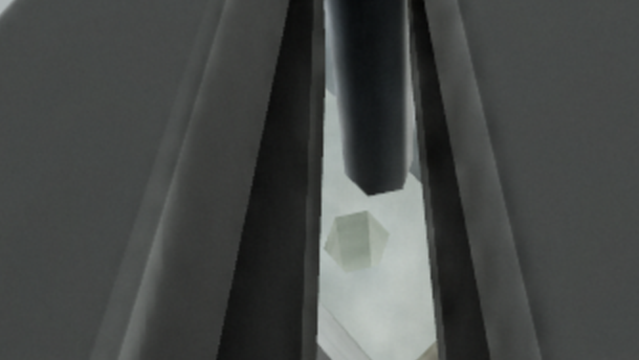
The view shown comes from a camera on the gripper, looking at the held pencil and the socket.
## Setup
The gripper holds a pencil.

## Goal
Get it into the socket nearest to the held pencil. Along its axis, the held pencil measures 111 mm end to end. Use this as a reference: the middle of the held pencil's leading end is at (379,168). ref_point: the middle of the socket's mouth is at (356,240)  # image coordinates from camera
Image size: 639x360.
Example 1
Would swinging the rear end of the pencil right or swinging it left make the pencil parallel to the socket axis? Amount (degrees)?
0°

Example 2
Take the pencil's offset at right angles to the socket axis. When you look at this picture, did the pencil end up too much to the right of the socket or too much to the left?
right

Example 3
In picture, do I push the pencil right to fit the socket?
No

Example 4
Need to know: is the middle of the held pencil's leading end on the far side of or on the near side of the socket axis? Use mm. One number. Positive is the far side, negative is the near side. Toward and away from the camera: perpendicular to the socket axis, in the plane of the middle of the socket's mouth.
0.4

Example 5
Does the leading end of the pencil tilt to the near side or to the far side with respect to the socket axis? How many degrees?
7° to the near side

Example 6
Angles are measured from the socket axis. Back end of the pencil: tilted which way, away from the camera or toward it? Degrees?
Away from the camera, 7°

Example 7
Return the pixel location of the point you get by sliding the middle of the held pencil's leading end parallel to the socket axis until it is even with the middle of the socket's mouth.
(381,235)

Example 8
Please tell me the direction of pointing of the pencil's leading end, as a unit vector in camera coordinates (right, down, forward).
[0.01, 0.66, 0.75]

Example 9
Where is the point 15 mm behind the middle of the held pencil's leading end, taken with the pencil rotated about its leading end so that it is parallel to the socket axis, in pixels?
(376,101)

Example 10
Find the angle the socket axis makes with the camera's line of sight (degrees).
20
